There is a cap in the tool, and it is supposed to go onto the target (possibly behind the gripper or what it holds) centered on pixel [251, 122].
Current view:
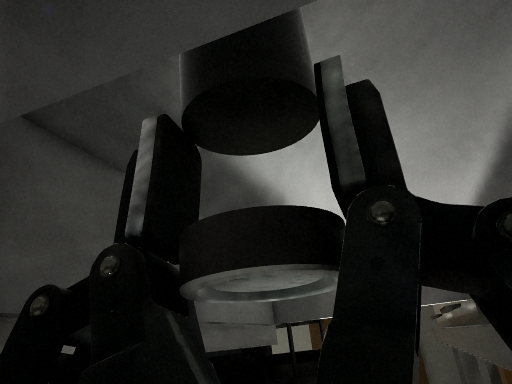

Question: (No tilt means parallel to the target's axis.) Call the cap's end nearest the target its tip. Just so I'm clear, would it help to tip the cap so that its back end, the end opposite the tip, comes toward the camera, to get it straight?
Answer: No
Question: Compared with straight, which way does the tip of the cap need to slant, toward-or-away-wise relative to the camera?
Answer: Toward the camera
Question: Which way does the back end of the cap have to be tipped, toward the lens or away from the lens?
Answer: Away from the lens
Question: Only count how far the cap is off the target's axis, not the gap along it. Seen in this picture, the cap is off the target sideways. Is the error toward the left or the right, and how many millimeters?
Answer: Toward the left, 0.6 mm
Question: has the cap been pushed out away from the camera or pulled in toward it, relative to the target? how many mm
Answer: pulled in toward the camera, 3.3 mm
